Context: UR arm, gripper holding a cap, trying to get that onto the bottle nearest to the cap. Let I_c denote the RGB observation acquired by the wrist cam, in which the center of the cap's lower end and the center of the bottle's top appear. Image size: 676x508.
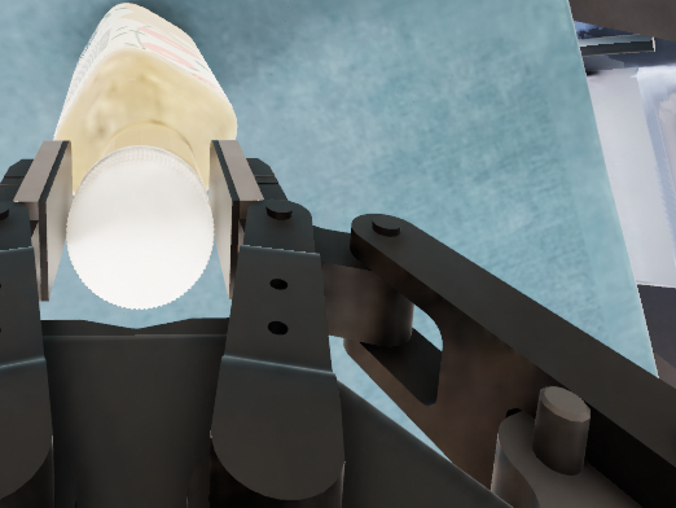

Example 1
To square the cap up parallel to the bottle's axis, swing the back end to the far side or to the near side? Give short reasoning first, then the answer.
If it were straight, the cap would be seen about 28° from end-on
It's seen about 13° from end-on
Its back end leans 28 - 13 = 15° to the near side, so its leading end points to the far side
So: Far side
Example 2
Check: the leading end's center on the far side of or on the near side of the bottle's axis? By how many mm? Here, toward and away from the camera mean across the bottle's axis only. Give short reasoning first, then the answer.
Leading end at [140, 215], bottle at [150, 199]
Gap along the axis ≈ 9.4 mm
Pushed straight on, it lands at [139, 199]
Its miss has a component of 0.8 px to the near side
Scale that way ≈ 3.22 px/mm
Offset = 0.8 / 3.22 = 0.2 mm
So: 0.2 mm to the near side
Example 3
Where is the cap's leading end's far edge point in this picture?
[146, 286]
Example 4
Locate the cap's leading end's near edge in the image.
[135, 145]
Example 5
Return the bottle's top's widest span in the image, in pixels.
111
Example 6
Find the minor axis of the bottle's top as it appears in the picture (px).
102
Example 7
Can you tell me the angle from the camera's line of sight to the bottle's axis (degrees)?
26
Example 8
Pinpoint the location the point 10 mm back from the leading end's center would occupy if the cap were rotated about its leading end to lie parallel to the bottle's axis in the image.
[142, 234]
